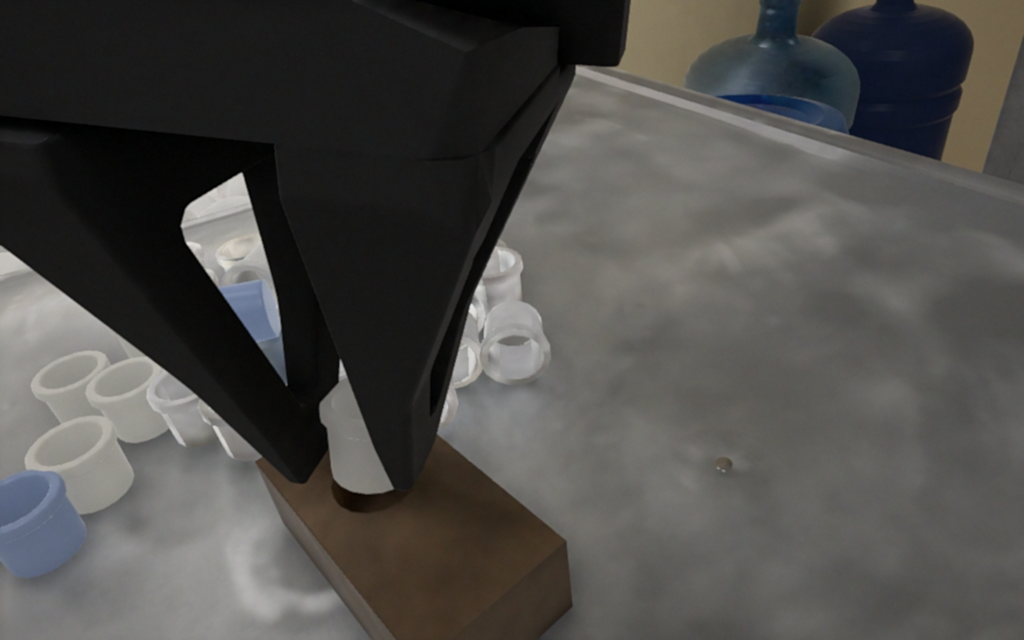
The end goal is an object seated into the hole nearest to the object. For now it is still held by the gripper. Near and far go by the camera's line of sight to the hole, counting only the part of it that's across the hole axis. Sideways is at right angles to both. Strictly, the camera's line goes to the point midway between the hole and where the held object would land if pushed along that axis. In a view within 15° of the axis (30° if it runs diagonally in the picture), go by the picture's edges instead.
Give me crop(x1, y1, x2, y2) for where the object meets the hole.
crop(290, 410, 450, 570)
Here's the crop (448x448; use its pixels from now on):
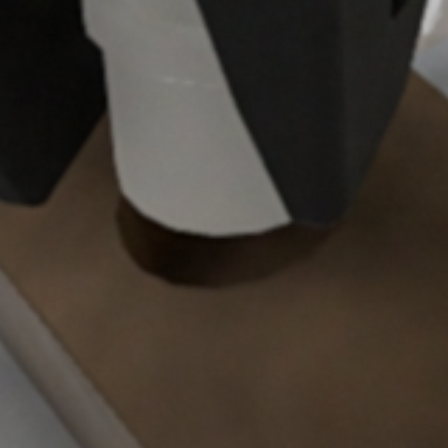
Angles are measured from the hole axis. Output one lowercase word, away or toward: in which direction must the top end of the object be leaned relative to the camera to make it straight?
toward
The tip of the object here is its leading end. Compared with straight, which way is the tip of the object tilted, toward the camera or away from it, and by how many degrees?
Toward the camera, 5°
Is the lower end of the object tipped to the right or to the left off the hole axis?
left
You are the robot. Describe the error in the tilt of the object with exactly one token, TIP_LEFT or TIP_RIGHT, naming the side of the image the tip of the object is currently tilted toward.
TIP_LEFT
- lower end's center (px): (236, 163)
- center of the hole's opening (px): (238, 189)
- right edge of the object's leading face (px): (349, 142)
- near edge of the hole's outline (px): (266, 277)
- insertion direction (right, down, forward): [0.11, 0.82, 0.56]
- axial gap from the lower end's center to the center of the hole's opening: 2.7 mm
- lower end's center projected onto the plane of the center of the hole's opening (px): (244, 188)
